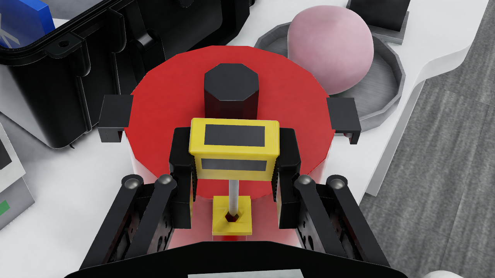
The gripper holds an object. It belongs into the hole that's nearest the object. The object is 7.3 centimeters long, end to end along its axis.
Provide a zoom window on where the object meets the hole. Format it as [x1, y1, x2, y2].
[180, 140, 280, 240]
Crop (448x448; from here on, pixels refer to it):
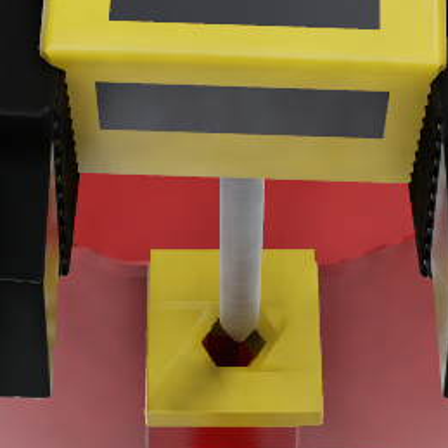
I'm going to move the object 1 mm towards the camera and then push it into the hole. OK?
No. That move goes the wrong way. Swing the object's rear end 10.5° away from the camera, pivoting on its bottom. Shift the object 1 mm away from the camera. Then guide it straight in.
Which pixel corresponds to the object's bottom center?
(238, 335)
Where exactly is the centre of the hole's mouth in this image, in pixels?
(233, 336)
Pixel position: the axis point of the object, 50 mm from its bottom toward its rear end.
(243, 117)
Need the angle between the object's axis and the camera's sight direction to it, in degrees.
21.1°
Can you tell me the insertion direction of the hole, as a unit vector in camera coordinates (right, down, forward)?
[-0.04, 0.65, 0.76]
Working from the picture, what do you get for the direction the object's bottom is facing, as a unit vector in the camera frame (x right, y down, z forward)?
[-0.03, 0.50, 0.87]
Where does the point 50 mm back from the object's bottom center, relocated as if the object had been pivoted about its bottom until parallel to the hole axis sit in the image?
(249, 26)
